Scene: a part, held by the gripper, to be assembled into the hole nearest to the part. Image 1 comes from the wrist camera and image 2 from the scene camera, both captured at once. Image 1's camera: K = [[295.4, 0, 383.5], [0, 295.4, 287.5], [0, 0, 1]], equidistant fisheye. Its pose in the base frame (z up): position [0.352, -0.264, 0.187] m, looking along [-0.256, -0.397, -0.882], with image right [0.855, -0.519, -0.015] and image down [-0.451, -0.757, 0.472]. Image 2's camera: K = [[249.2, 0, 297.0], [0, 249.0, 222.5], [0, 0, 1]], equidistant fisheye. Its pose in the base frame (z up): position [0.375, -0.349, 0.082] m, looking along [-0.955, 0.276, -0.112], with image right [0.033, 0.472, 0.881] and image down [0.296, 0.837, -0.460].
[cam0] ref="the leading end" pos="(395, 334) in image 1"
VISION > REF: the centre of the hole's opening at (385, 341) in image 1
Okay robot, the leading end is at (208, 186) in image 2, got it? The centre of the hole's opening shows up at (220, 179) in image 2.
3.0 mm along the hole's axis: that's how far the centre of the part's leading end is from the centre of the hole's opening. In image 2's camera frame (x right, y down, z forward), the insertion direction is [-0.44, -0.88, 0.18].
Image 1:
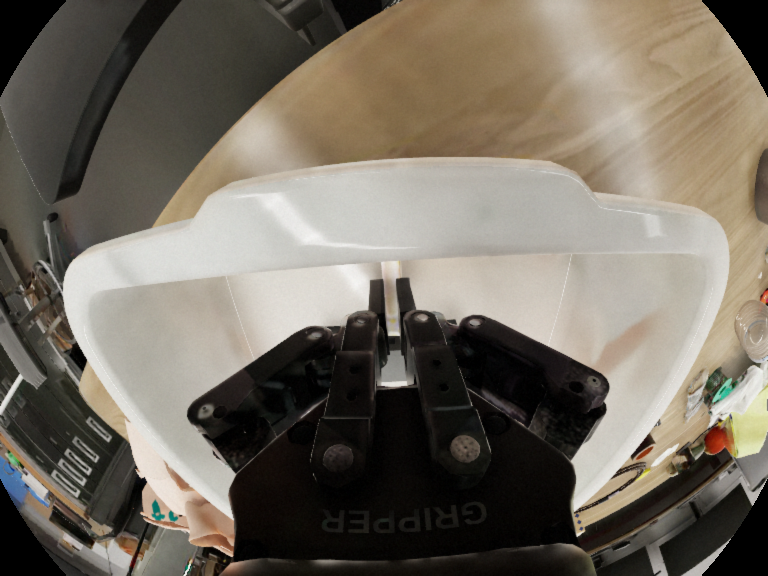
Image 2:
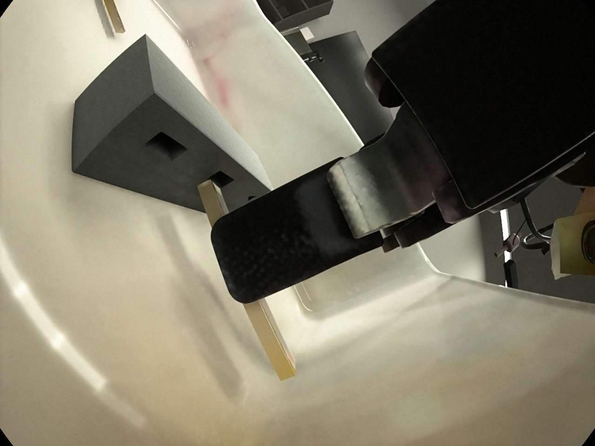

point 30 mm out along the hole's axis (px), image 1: (380, 294)
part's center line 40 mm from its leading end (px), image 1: (390, 267)
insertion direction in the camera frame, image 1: [0.08, 0.88, 0.47]
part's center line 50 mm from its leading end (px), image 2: (277, 348)
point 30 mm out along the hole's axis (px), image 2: (258, 266)
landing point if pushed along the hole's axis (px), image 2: (205, 178)
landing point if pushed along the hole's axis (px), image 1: (396, 338)

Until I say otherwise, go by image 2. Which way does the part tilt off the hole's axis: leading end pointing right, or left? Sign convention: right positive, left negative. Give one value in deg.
+1

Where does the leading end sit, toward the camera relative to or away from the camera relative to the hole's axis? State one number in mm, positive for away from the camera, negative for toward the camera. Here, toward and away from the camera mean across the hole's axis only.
-4.9

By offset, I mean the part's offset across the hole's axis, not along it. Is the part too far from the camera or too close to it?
Too close to the camera, by 4.9 mm.

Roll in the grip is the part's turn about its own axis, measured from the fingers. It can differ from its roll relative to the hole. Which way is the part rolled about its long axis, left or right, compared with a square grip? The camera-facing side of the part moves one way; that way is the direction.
right

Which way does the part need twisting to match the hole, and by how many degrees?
Counterclockwise, 11°

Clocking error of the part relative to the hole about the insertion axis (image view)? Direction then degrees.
CW 11 deg

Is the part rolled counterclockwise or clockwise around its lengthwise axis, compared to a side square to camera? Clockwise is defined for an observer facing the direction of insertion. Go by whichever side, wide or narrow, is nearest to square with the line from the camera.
counterclockwise

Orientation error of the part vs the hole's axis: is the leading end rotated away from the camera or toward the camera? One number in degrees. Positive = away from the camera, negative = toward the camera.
-1

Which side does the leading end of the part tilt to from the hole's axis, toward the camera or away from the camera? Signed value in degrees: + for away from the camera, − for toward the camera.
-1

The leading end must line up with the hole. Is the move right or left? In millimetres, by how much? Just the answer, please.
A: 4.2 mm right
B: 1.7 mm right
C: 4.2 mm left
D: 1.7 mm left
A

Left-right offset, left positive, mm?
4.2 mm

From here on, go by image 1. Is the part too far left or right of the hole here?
right

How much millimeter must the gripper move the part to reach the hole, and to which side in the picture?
6.1 mm to the left
